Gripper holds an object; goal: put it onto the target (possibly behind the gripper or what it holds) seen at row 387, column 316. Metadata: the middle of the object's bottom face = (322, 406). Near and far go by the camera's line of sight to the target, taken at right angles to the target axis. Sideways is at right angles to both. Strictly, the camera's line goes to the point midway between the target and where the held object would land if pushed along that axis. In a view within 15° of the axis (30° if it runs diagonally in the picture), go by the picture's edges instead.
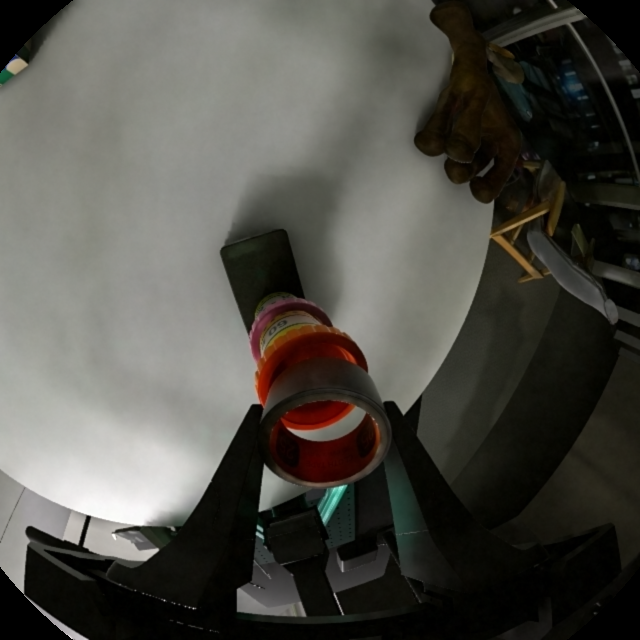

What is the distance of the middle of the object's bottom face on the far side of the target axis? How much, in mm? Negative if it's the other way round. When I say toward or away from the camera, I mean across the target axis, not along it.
5.1
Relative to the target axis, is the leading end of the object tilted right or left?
right
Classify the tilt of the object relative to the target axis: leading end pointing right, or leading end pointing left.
right
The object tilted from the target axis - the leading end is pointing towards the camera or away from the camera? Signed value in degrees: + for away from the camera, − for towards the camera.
9.8
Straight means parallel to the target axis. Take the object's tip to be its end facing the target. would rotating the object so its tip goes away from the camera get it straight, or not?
no
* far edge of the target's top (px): (335, 424)
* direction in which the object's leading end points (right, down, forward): [-0.03, -0.26, 0.97]
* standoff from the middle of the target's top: 7.3 mm
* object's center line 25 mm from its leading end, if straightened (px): (344, 447)
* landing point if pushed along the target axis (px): (317, 397)
